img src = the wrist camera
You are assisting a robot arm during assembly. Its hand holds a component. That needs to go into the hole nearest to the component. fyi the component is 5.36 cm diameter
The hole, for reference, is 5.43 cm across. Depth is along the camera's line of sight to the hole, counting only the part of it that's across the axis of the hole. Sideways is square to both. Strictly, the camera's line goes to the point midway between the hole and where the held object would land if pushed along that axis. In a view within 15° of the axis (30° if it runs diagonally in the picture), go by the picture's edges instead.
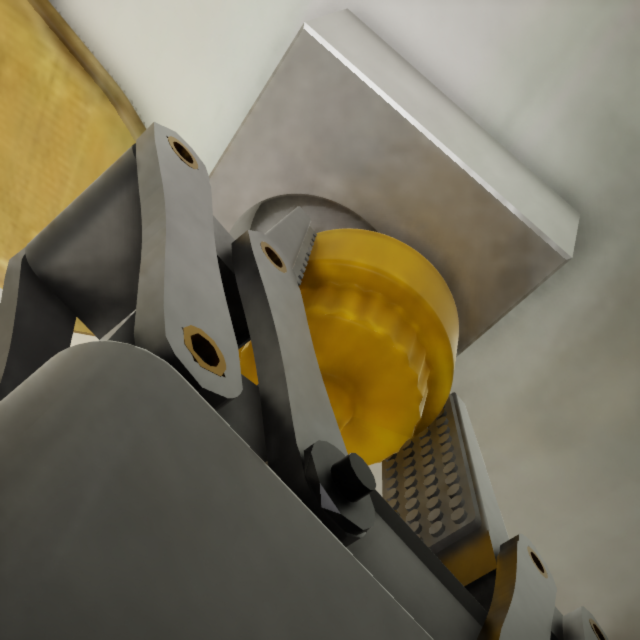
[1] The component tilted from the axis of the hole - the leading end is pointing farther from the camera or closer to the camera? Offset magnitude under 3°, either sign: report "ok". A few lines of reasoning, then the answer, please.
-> Leading end at (355, 323)
30 mm back along its center line: (330, 386)
If it were straight, that would be at (312, 386)
The difference has a component of 9.6 px closer to the camera
At about 3.36 px/mm, that's 9.6 / 3.36 = 2.9 mm
Its back end leans asin(2.9 / 30) = 6° that way, so its leading end points farther from the camera
So: Farther
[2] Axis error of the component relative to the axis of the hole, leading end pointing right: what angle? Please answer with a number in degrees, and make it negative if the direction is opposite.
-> -6
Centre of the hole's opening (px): (309, 289)
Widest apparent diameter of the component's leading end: 205 px
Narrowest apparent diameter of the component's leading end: 176 px
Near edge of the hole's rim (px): (362, 217)
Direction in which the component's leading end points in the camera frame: [0.23, -0.47, 0.85]
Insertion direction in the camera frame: [0.37, -0.47, 0.80]
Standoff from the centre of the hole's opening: 6.4 mm
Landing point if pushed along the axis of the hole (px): (362, 312)
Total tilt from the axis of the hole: 8°
